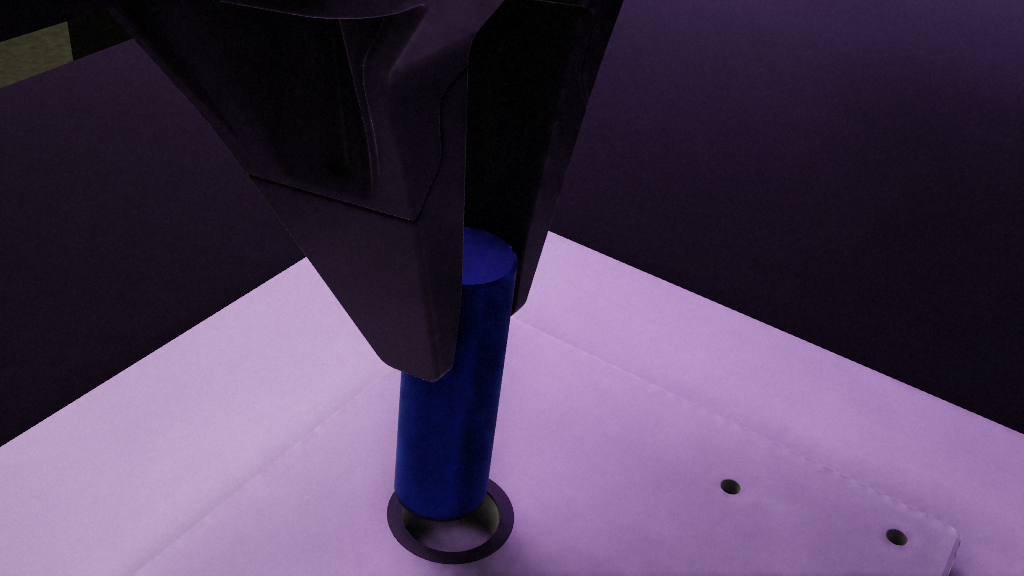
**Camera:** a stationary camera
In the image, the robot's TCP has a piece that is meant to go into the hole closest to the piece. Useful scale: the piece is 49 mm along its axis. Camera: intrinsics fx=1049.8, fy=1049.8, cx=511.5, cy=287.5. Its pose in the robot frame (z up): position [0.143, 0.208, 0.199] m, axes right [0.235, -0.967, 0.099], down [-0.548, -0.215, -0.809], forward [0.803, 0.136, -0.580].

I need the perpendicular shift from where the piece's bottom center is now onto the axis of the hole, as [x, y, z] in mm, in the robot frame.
[-1.1, -2.5, 0.0]
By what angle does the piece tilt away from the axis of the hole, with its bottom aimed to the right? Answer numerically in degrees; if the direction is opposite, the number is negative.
-0.6
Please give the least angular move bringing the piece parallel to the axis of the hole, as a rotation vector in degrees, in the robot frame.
[-1, 0, 0]
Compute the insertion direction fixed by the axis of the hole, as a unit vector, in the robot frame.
[0.00, 0.00, -1.00]
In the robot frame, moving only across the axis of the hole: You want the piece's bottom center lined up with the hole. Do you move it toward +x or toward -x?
-x
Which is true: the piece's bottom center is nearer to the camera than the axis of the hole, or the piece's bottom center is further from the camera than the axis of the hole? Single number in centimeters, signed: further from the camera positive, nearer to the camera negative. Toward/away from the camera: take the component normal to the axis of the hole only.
+0.17
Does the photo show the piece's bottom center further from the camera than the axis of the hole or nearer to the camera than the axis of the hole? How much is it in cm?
Further, 0.17 cm
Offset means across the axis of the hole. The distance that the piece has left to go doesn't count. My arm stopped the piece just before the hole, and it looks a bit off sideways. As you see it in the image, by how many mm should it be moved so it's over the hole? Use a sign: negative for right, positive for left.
-2.2 mm
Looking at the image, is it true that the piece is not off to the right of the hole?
Yes
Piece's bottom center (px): [440, 488]
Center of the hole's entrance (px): [450, 513]
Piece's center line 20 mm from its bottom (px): [449, 402]
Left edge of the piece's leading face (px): [394, 484]
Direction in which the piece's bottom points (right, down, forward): [-0.11, 0.81, 0.58]
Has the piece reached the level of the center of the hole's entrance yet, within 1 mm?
No
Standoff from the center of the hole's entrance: 0.43 cm
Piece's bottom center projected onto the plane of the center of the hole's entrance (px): [439, 505]
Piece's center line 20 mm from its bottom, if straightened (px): [447, 402]
